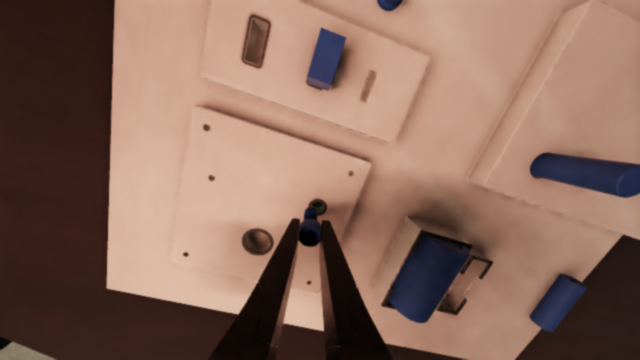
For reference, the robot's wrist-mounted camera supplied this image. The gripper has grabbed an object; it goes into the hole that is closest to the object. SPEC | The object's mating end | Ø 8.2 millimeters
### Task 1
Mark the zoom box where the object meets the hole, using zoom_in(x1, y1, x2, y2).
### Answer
zoom_in(260, 180, 360, 280)
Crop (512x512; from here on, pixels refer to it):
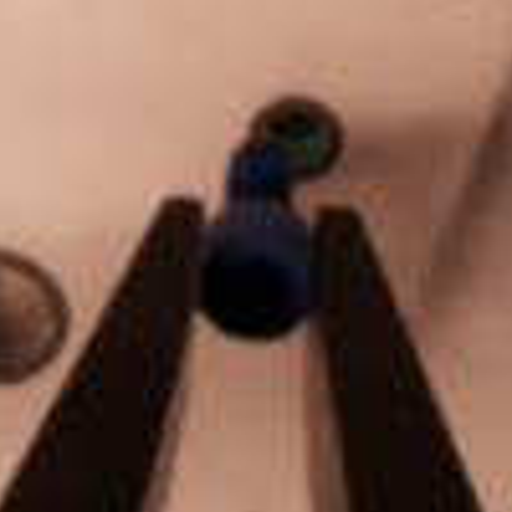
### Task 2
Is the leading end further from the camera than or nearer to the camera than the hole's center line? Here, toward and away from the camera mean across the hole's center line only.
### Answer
further
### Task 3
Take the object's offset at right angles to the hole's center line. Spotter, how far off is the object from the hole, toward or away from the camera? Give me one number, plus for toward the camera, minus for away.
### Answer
-2 mm
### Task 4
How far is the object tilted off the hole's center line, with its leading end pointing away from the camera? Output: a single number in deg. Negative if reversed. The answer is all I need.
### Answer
0
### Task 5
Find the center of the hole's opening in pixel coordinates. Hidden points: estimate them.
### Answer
x=294, y=141
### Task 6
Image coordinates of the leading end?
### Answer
x=258, y=167
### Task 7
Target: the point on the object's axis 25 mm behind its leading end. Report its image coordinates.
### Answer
x=257, y=276
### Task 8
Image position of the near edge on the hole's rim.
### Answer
x=294, y=109
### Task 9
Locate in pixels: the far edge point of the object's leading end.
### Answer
x=259, y=196
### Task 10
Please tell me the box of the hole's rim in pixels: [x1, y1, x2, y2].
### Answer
[261, 110, 328, 172]
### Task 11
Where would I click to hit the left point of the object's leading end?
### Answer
x=226, y=168
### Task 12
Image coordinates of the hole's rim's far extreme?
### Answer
x=295, y=172
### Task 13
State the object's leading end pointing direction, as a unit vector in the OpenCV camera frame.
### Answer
[-0.04, -0.29, 0.96]
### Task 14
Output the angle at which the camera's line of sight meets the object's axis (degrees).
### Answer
26 deg
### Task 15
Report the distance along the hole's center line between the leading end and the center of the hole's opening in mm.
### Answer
3 mm
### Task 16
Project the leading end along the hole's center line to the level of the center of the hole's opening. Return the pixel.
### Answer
x=258, y=158
